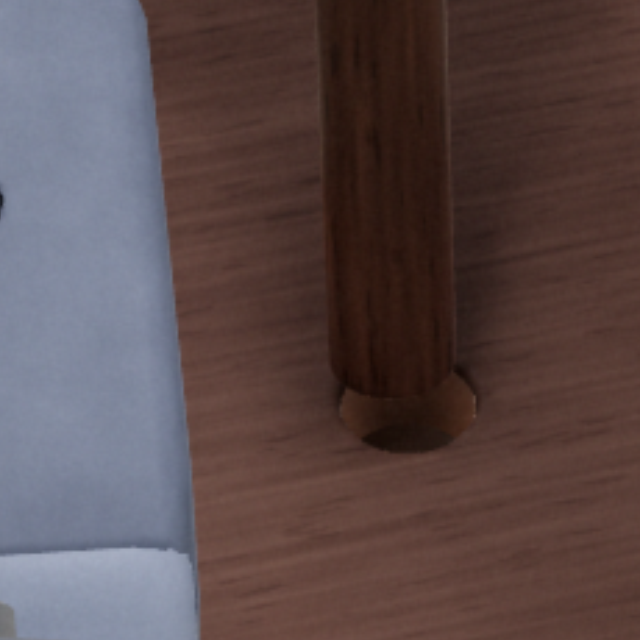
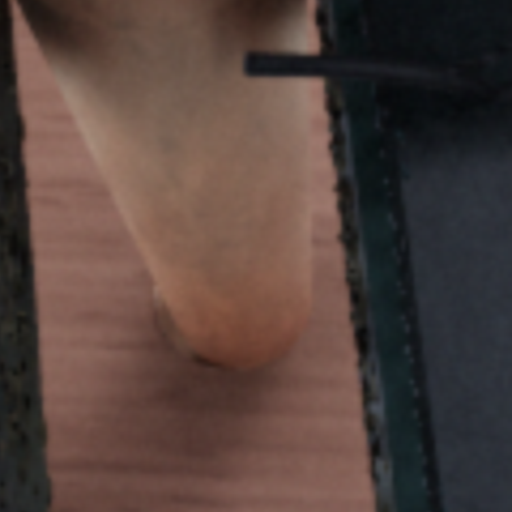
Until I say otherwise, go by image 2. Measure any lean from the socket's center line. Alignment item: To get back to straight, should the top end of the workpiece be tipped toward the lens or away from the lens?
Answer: The top end should be tipped 10° away from the lens.
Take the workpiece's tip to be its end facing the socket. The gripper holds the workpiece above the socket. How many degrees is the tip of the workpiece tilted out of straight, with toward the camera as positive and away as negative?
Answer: -10°
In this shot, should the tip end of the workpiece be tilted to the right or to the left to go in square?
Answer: It should be tilted to the left.
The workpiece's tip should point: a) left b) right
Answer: a
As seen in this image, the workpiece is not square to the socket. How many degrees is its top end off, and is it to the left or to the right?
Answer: 2 degrees, to the left
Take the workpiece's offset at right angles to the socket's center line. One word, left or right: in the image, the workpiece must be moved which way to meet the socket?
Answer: left
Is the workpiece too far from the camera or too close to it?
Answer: Too close to the camera, by 1.3 mm.
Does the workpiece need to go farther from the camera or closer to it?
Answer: Farther from the camera, by 1.3 mm.
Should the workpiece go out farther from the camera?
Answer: Yes
